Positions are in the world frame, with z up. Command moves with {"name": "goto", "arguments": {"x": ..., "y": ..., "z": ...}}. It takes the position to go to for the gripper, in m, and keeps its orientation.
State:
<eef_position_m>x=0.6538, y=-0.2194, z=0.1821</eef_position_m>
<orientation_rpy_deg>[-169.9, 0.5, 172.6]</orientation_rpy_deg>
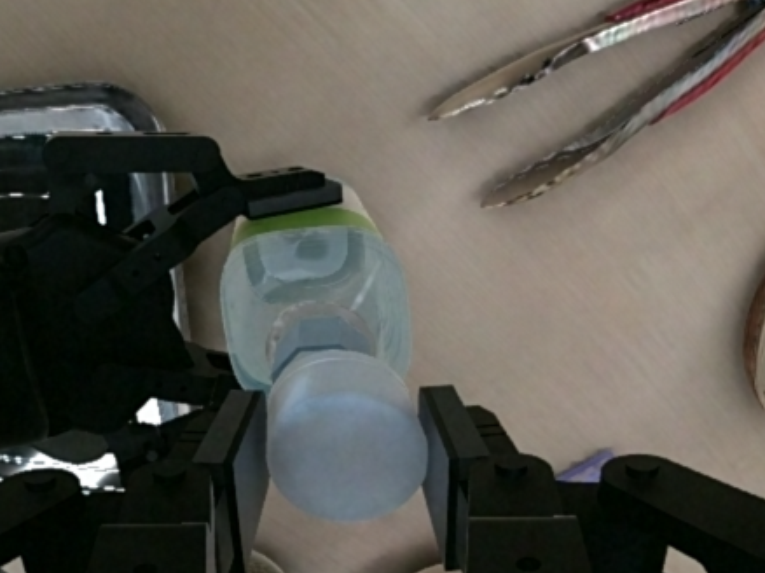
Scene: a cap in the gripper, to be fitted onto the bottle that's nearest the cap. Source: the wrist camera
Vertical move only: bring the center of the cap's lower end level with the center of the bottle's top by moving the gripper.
{"name": "goto", "arguments": {"x": 0.6538, "y": -0.2194, "z": 0.1592}}
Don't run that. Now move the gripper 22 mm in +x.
{"name": "goto", "arguments": {"x": 0.6758, "y": -0.2194, "z": 0.1821}}
